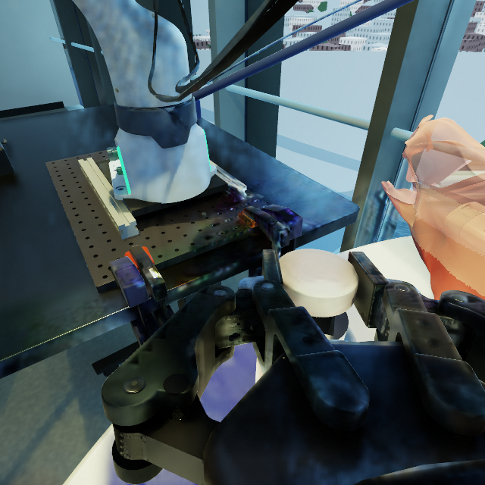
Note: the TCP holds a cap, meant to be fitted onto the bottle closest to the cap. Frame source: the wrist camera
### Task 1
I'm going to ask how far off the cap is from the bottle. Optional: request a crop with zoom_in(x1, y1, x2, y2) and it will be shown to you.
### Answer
zoom_in(230, 250, 370, 390)
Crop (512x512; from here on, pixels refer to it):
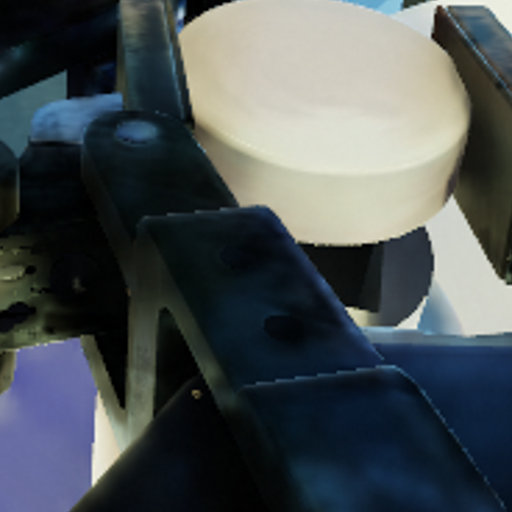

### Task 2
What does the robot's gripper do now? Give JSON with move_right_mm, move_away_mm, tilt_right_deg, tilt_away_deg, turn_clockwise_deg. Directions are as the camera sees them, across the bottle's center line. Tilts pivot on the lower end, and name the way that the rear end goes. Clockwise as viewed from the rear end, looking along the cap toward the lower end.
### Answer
{"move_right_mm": 2.9, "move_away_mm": -3.8, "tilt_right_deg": 1, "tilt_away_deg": -6, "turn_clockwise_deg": 0}

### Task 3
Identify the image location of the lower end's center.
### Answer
x=304, y=144

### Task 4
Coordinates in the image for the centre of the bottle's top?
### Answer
x=307, y=237

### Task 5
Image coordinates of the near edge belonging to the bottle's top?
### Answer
x=286, y=337

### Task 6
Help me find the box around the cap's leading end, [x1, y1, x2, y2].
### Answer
[159, 60, 456, 248]

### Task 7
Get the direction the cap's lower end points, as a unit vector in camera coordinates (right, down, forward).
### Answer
[-0.02, 0.86, 0.51]

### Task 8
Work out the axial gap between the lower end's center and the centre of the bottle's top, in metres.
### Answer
0.0141

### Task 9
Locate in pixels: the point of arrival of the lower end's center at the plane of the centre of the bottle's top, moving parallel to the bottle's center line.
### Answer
x=291, y=212

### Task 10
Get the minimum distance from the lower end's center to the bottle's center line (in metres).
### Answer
0.0048
